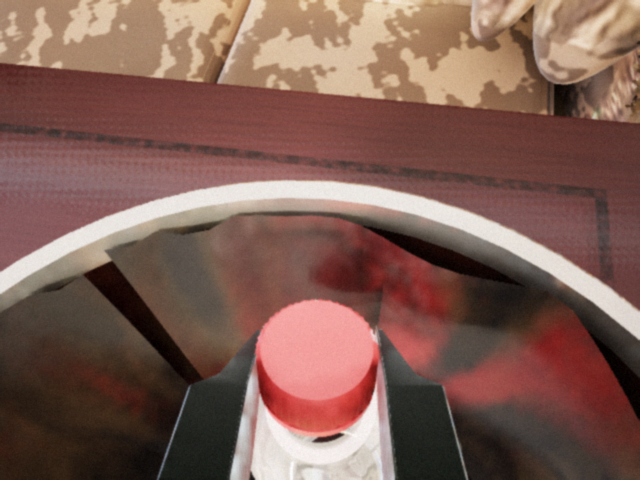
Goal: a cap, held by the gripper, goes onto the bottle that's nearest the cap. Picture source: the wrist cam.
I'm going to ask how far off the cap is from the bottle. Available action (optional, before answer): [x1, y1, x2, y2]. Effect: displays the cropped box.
[160, 230, 410, 480]
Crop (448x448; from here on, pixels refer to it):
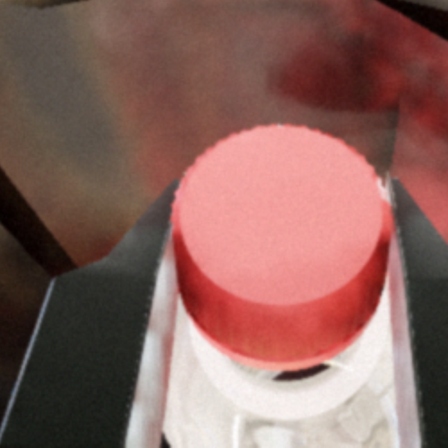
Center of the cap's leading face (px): (281, 269)
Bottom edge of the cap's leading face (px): (280, 371)
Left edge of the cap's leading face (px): (178, 268)
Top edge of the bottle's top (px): (288, 213)
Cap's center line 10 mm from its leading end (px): (281, 236)
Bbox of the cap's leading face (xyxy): [178, 180, 384, 371]
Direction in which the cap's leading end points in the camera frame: [0.00, 0.65, 0.76]

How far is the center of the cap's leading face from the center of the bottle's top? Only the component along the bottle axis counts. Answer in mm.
Can't tell exactly when looking along the axis: about 12 to 30 mm. A look from the side would help.
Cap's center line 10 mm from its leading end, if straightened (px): (277, 250)
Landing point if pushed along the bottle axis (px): (287, 296)

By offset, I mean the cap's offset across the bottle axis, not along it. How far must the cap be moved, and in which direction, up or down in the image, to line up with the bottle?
2.2 mm down

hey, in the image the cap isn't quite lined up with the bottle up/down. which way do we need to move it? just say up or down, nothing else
down

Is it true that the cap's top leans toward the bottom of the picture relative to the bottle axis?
No

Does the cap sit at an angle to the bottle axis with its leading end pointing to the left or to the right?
Left

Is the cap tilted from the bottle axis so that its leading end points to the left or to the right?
Left
